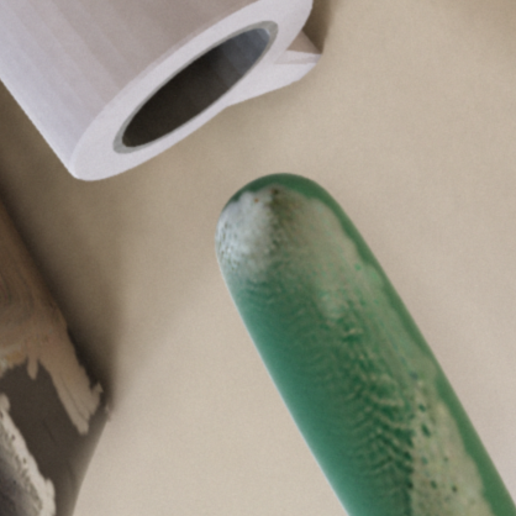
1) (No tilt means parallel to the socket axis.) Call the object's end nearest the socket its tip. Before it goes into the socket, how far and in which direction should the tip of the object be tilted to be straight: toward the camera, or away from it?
8° toward the camera

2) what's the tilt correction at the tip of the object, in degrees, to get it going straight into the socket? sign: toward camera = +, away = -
+8°

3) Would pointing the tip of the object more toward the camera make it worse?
No

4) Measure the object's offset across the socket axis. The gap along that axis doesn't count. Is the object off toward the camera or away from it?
away

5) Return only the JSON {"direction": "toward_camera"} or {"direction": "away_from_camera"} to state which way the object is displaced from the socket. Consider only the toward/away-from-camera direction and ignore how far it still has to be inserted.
{"direction": "away_from_camera"}

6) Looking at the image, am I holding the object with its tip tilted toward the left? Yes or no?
No

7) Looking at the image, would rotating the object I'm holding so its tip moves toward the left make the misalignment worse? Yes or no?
No
